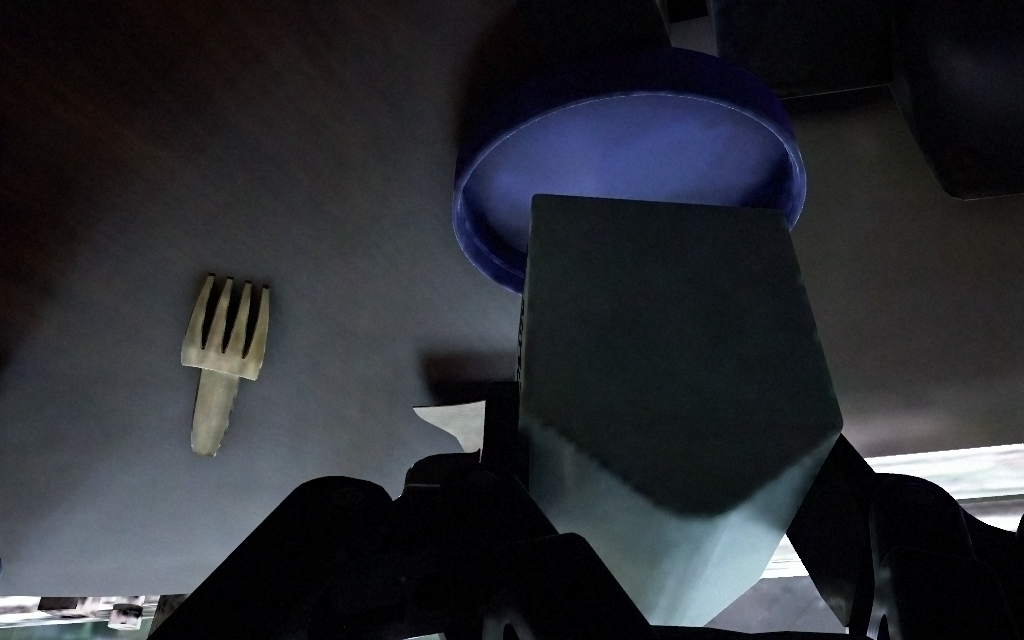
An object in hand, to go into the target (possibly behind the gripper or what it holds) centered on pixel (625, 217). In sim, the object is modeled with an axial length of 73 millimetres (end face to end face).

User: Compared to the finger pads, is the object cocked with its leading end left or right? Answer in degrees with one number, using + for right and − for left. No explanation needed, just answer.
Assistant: 1

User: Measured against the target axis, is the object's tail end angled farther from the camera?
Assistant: No

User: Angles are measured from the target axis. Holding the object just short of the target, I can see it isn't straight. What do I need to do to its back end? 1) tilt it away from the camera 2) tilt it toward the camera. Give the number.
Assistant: 1

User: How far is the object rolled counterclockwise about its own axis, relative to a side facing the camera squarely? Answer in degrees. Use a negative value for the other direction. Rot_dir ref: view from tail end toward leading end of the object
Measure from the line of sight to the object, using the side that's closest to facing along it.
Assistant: -13

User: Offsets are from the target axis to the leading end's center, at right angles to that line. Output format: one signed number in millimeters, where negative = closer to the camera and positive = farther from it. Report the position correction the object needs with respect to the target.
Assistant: 23.7

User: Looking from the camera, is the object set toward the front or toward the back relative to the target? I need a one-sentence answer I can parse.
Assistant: It is set toward the front.

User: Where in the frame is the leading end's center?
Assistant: (637, 290)

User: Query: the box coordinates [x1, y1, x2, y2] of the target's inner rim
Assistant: [457, 91, 797, 307]

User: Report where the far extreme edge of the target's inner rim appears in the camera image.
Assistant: (634, 307)

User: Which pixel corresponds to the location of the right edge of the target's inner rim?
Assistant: (800, 199)

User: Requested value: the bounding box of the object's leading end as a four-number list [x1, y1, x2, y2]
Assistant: [515, 190, 784, 371]

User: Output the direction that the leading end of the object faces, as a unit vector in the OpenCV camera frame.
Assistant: [0.03, -0.72, 0.70]

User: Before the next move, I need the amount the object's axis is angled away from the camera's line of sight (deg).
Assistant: 44°

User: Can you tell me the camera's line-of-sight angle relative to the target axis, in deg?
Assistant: 52°

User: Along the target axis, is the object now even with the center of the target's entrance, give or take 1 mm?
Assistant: No

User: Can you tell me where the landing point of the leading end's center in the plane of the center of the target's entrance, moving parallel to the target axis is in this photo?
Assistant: (625, 157)
